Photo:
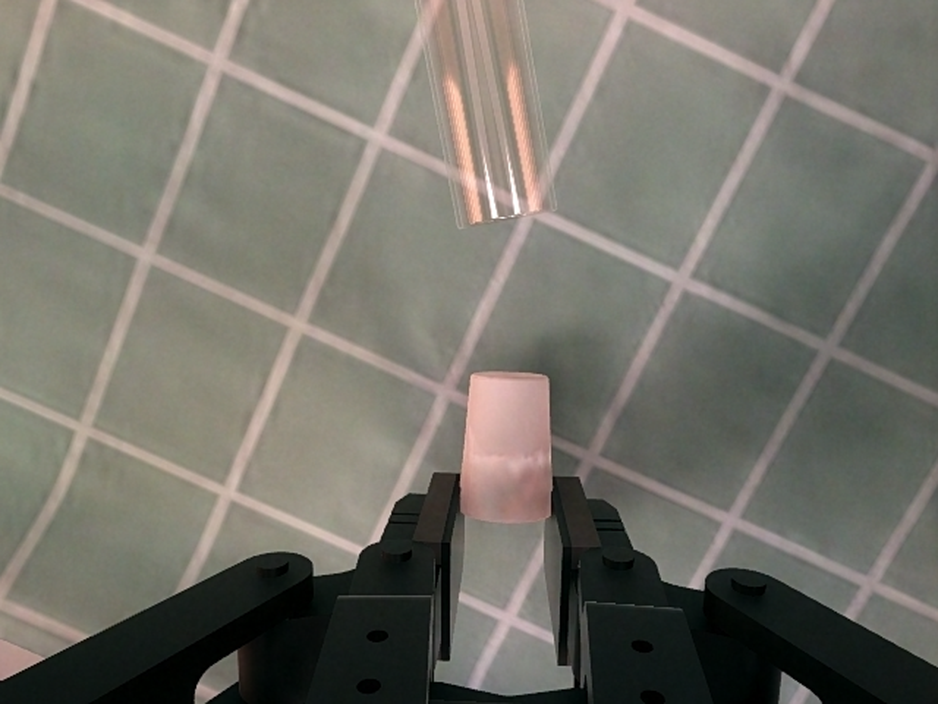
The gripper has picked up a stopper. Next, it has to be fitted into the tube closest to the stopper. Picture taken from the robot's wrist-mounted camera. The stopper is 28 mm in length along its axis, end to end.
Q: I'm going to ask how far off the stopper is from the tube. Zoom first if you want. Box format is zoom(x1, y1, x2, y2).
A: zoom(220, 90, 740, 610)
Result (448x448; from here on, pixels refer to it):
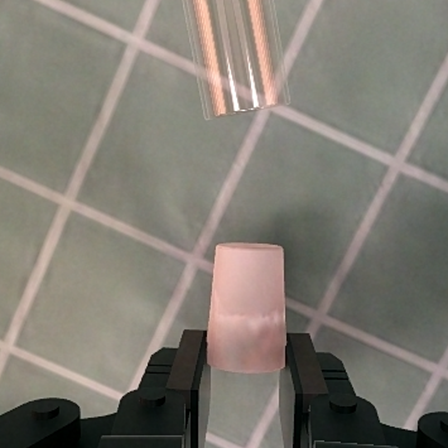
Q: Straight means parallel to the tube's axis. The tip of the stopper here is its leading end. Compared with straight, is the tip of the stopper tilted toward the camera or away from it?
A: The tip is tilted 8.5° away from the camera.
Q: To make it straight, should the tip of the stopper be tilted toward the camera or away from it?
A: The tip should be tilted 8.5° toward the camera.
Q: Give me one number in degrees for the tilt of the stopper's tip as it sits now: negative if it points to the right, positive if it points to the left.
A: -12.1°
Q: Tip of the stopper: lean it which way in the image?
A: Left
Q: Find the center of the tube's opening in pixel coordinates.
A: [247, 111]
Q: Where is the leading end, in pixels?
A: [249, 245]
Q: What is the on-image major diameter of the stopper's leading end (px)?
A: 68 px
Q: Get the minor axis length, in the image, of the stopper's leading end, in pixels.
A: 5 px
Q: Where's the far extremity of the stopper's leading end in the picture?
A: [248, 242]
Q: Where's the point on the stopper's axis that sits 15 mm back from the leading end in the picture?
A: [247, 308]
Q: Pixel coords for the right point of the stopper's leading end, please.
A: [283, 246]
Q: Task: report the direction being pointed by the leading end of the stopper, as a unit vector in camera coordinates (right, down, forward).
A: [0.03, -1.00, -0.04]
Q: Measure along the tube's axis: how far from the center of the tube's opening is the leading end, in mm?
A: 30.6 mm
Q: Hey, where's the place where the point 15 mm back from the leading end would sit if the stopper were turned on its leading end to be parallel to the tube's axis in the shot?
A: [260, 304]
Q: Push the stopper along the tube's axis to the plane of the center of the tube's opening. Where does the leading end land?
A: [225, 115]
